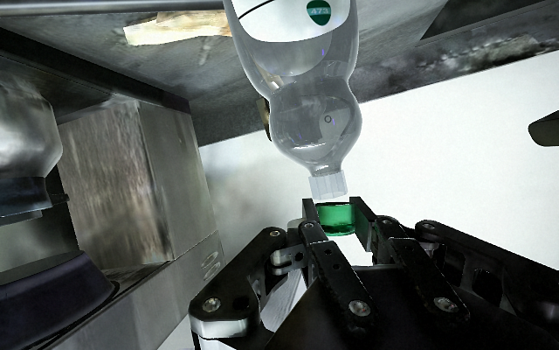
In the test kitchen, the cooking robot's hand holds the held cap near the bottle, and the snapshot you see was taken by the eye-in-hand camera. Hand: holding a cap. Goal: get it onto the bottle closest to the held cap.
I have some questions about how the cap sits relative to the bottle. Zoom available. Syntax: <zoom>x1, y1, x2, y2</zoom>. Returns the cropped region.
<zoom>290, 170, 390, 270</zoom>
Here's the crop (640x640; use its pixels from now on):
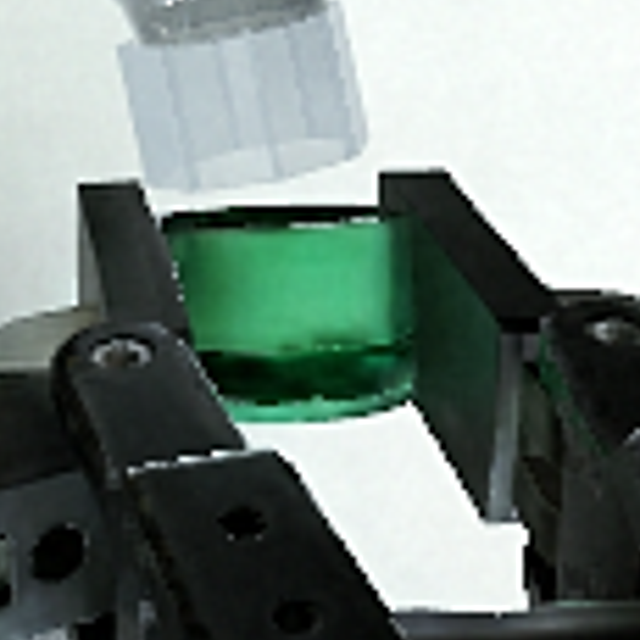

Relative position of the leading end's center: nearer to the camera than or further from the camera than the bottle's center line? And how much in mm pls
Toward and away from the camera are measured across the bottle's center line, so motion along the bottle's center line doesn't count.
Unclear from this view: somewhere between 14.0 mm nearer and 1.0 mm further. A closer look or another angle would help.

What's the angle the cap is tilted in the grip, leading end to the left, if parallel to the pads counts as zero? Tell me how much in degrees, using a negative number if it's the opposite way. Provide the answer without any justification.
0

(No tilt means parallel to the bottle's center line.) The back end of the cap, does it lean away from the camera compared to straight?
No

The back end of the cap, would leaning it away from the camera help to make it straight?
Yes

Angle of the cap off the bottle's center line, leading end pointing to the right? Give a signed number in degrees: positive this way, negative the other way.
8

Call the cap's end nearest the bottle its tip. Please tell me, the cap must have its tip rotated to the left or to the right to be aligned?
To the left.

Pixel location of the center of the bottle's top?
(257, 163)

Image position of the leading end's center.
(265, 214)

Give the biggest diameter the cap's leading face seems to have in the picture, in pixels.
281

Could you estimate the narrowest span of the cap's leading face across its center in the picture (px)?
23

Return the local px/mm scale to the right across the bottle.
9.1

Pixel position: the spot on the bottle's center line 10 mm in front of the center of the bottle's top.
(276, 250)

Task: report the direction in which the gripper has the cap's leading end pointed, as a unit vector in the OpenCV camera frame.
[-0.06, -1.00, 0.05]

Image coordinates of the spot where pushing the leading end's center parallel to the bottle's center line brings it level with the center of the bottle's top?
(255, 166)
